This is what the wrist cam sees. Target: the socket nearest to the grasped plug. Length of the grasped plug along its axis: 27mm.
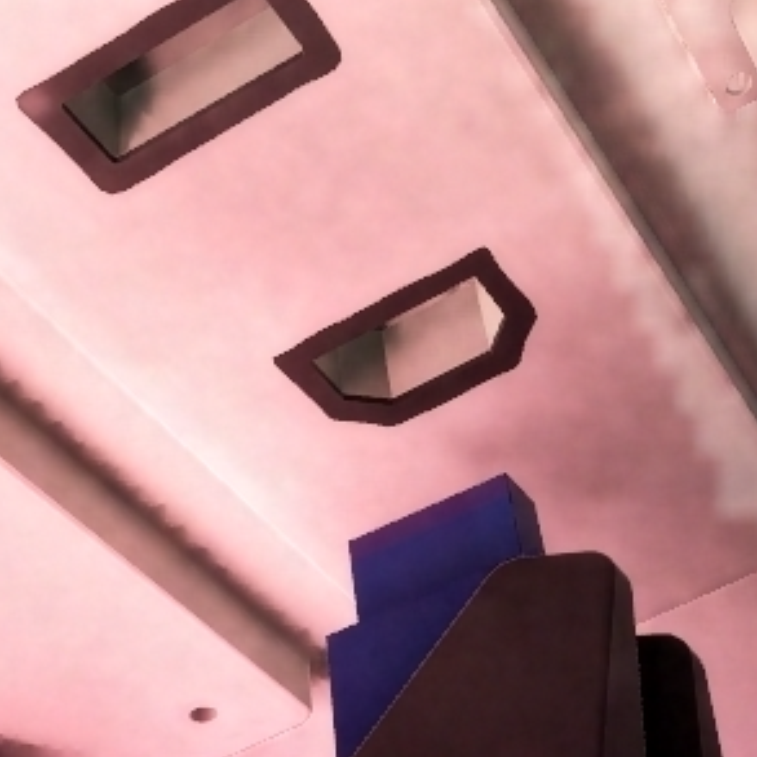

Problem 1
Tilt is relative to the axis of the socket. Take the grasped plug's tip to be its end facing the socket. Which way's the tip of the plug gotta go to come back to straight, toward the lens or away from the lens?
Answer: Away

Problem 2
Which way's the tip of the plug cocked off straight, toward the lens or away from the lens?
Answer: Toward

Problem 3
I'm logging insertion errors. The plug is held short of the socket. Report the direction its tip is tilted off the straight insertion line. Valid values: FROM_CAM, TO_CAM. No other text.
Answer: TO_CAM

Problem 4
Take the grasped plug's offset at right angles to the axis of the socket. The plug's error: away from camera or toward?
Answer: Away from the camera.

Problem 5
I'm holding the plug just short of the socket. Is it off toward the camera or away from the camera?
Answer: It's off away from the camera.

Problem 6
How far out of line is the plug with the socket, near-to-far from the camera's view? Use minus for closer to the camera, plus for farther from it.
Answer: +8 mm
